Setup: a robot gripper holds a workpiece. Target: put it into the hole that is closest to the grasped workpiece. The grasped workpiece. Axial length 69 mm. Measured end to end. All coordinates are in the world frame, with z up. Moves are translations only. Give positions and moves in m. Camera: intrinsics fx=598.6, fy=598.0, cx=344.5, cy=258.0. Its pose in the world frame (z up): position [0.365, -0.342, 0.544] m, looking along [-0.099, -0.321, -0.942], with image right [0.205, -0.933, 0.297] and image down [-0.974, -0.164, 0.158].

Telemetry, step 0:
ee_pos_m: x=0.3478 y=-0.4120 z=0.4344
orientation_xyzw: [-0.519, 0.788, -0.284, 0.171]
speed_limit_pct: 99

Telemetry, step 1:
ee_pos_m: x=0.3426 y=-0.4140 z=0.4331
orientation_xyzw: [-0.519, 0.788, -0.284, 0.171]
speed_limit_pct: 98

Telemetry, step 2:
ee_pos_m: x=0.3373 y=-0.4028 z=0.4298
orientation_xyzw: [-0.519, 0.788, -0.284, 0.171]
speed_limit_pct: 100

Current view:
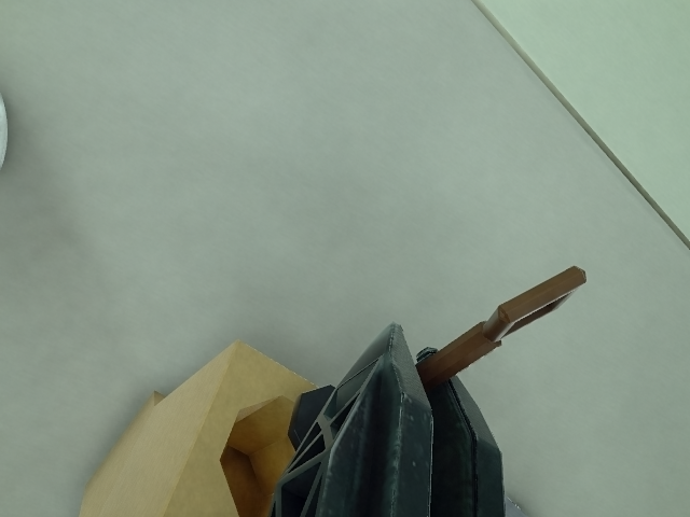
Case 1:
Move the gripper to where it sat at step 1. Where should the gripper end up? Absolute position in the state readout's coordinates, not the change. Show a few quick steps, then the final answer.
Now at x=0.3373 y=-0.4028 z=0.4298
Move by x=0.0053 y=-0.0112 z=0.0033
x: 0.3373 + 0.0053 = 0.3426
y: -0.4028 - 0.0112 = -0.4140
z: 0.4298 + 0.0033 = 0.4331
Answer: x=0.3426 y=-0.4140 z=0.4331
